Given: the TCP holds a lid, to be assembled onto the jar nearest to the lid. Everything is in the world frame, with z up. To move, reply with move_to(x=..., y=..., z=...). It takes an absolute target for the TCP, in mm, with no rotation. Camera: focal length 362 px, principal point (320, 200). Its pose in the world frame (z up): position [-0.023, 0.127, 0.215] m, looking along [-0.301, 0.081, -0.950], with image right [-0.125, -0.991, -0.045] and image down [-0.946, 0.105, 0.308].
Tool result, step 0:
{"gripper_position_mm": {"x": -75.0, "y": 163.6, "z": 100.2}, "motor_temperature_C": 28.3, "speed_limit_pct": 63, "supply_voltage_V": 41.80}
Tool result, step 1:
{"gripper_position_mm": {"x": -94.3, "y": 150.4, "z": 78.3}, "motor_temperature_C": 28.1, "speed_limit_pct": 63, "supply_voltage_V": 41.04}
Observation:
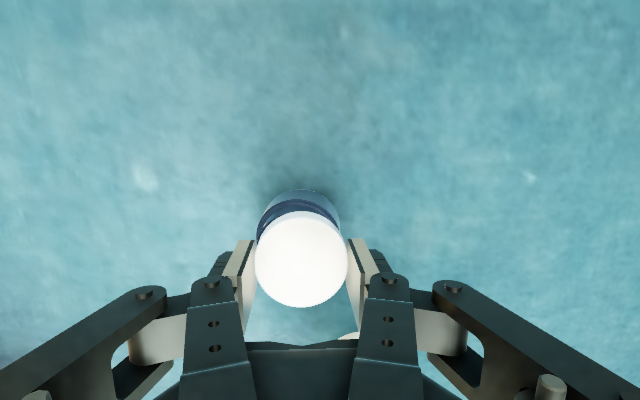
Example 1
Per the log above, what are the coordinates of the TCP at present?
{"x": -94.3, "y": 150.4, "z": 78.3}

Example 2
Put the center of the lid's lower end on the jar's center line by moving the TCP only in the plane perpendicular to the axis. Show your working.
Now at {"x": -94.3, "y": 150.4, "z": 78.3}
Move by {"x": 0.8, "y": 3.2, "z": 0.0}
x: -94.3 + 0.8 = -93.5
y: 150.4 + 3.2 = 153.6
z: 78.3 + 0.0 = 78.3
Final answer: move_to(x=-93.5, y=153.6, z=78.3)

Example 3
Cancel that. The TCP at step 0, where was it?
{"x": -75.0, "y": 163.6, "z": 100.2}
